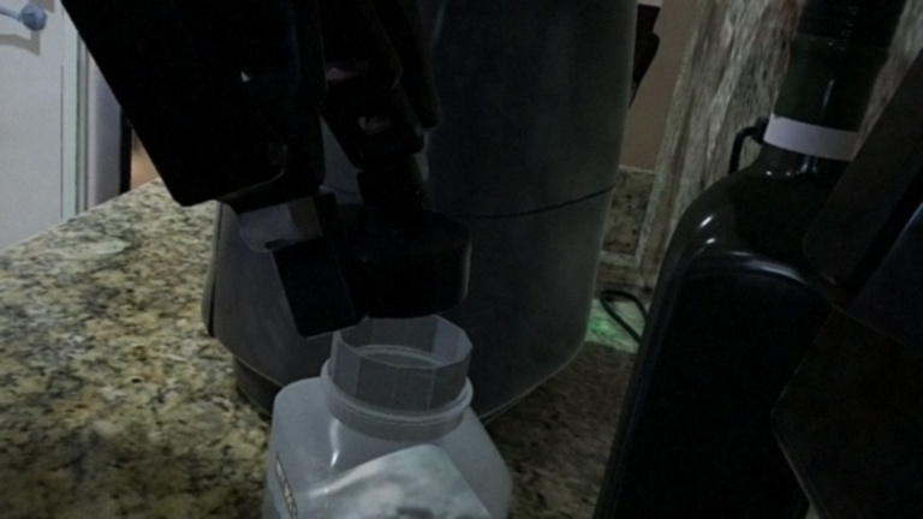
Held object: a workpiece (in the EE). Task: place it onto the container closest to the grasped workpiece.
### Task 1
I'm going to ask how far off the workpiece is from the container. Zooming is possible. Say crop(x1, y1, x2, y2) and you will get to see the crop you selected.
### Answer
crop(230, 109, 640, 519)
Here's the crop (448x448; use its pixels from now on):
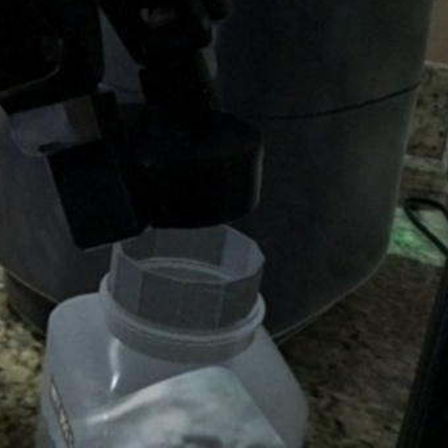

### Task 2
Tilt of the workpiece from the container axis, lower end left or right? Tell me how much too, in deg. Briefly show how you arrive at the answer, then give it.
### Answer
Lower end at [163, 191]
10 mm back along its center line: [165, 158]
If it were straight, that would be at [168, 159]
The difference has a component of 2.5 px left
At about 3.52 px/mm, that's 2.5 / 3.52 = 0.7 mm
Its rear end leans asin(0.7 / 10) = 4° that way, so its lower end points right
Answer: Right, 4°

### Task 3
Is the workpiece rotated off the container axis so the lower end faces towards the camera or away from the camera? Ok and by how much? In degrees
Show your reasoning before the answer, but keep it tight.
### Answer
If it were straight, the workpiece would be seen about 68° from end-on
It's seen about 69° from end-on
Its rear end leans 69 - 68 = 1° away from the camera, so its lower end points towards the camera
Answer: Towards, 1°

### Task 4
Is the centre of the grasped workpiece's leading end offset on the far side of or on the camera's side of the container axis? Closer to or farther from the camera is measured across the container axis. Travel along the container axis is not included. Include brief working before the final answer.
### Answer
Lower end at [163, 191], container at [190, 246]
Gap along the axis ≈ 27.5 mm
Pushed straight on, it lands at [151, 276]
Its miss has a component of 34.6 px towards the camera
Scale that way ≈ 1.42 px/mm
Offset = 34.6 / 1.42 = 24.4 mm
Answer: Camera's side

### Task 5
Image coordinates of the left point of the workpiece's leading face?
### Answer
[66, 183]
